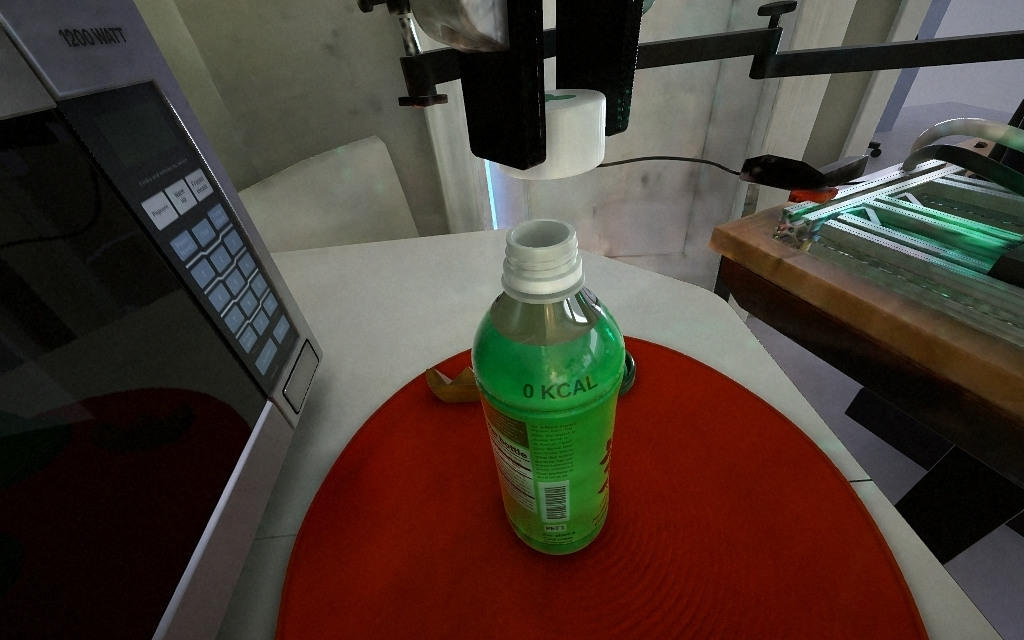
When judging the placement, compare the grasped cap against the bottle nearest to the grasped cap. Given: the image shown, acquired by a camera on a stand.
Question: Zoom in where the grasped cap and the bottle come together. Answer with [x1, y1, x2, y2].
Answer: [430, 40, 710, 320]
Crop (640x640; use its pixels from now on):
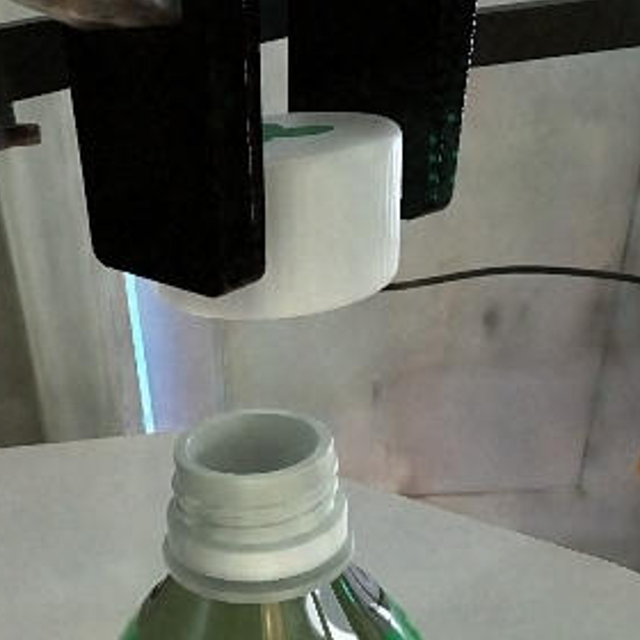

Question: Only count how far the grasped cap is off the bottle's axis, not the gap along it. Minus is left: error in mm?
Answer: 4.2 mm

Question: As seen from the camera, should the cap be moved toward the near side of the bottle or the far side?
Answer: far

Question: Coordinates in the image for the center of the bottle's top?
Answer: (251, 441)

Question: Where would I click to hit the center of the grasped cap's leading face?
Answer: (274, 280)

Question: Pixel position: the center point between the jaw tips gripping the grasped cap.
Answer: (275, 235)

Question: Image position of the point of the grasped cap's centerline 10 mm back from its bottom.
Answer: (270, 193)

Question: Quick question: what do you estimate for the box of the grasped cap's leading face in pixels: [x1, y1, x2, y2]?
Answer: [154, 244, 397, 322]

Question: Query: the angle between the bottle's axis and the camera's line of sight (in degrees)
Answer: 64°

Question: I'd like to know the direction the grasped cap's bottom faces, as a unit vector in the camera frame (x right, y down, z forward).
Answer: [0.10, 0.78, 0.61]

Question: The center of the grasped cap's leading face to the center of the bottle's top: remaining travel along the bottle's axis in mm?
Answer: 28.7 mm

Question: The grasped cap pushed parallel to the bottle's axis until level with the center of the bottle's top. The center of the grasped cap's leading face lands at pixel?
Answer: (281, 482)

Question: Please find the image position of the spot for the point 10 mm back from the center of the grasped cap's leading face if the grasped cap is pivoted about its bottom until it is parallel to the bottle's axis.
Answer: (270, 193)

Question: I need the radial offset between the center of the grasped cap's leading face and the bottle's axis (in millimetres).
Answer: 14.6 mm
